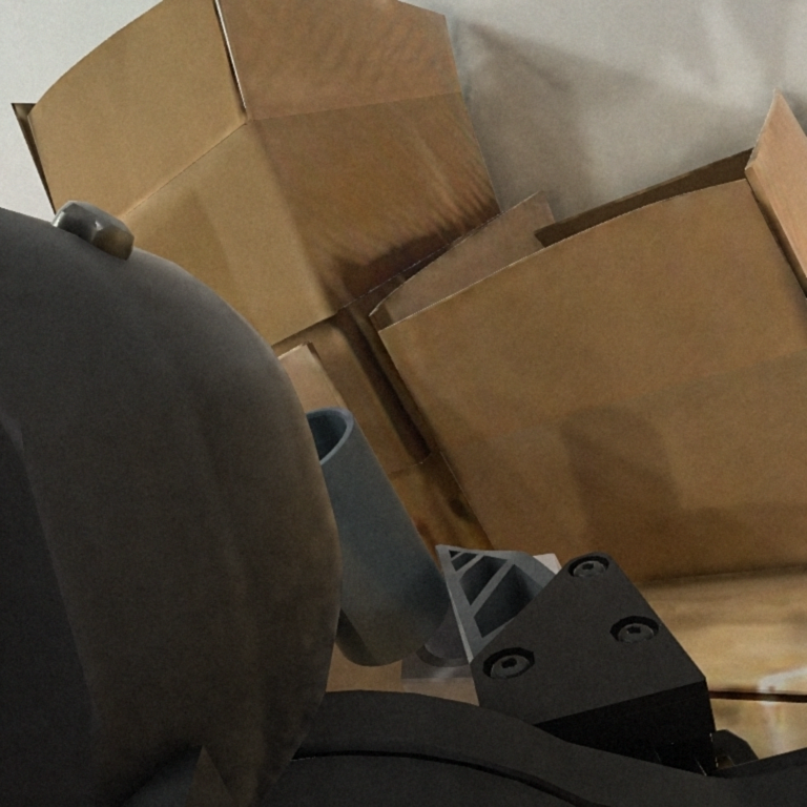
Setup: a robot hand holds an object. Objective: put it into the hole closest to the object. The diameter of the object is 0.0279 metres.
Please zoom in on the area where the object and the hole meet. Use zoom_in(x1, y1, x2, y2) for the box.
zoom_in(160, 337, 630, 807)
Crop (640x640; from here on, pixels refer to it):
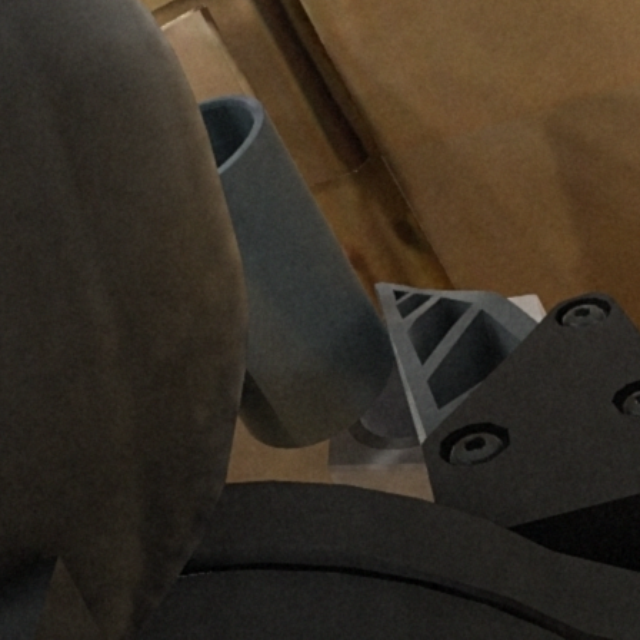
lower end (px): (317, 377)
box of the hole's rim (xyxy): [359, 320, 516, 437]
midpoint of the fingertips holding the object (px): (299, 316)
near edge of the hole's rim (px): (464, 415)
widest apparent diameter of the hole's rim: 175 px
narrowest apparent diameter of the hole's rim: 90 px
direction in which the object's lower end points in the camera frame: [0.41, 0.81, 0.42]
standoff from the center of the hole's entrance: 11.6 mm
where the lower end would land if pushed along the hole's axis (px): (349, 432)
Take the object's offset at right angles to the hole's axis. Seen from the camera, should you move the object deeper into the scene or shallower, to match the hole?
Deeper
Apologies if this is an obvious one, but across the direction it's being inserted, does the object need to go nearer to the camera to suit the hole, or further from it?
further
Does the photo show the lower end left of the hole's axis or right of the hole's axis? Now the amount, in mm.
17.5 mm left
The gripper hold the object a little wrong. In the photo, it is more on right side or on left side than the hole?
Left side
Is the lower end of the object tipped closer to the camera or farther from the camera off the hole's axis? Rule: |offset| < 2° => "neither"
farther
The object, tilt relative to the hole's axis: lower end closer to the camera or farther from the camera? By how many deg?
14° farther
